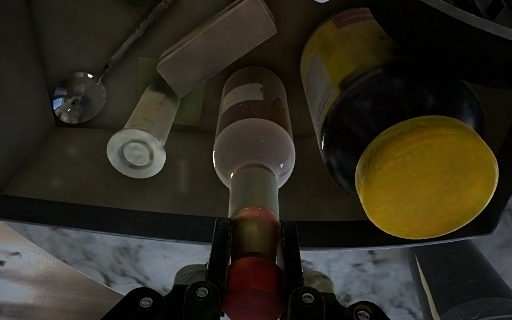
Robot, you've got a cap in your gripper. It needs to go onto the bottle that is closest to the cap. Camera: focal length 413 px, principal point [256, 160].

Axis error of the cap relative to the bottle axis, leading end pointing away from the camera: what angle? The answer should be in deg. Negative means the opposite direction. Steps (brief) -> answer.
If it were straight, the cap would be seen about 48° from end-on
It's seen about 51° from end-on
Its back end leans 51 - 48 = 3° further from the camera, so its leading end points nearer to the camera
Answer: -3
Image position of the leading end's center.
[254, 276]
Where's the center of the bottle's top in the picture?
[253, 267]
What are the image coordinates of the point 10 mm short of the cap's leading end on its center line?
[253, 297]
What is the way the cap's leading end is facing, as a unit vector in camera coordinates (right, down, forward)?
[0.02, -0.58, 0.82]
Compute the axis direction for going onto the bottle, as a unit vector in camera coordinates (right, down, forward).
[0.00, -0.54, 0.84]
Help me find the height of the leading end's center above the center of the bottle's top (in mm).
5.0
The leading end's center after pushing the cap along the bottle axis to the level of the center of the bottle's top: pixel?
[254, 267]
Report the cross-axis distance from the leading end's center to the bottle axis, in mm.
0.3
